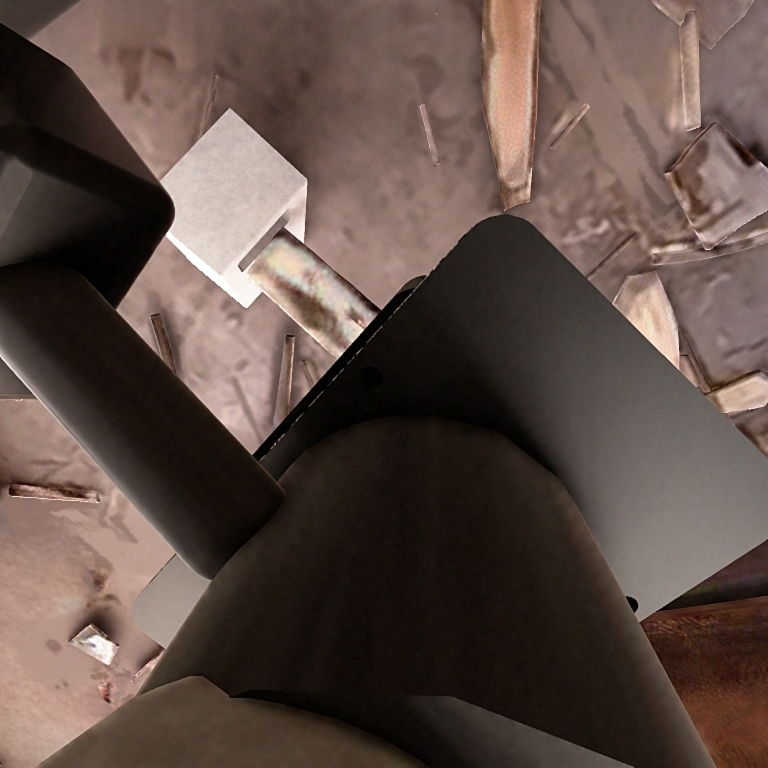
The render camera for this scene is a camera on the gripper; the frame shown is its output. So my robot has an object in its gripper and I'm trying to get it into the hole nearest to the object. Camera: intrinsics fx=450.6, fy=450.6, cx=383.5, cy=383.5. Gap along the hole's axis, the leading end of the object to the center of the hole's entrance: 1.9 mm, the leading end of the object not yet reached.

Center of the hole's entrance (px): (265, 241)
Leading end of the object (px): (264, 250)
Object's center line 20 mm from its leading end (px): (307, 288)
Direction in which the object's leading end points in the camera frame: [-0.76, -0.65, -0.09]
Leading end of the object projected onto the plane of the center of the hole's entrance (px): (259, 247)
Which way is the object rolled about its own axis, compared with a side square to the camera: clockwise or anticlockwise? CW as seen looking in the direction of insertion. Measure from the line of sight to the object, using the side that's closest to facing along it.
Clockwise
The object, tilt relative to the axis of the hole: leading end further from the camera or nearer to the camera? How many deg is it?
4 degrees further
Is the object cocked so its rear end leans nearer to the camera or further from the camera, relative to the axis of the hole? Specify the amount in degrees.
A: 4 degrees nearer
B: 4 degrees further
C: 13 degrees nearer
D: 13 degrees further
A
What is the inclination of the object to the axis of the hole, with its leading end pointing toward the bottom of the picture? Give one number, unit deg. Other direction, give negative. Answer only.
0
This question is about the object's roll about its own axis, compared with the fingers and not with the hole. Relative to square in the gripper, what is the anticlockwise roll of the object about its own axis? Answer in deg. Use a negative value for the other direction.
-19
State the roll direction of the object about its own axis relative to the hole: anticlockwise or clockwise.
Anticlockwise
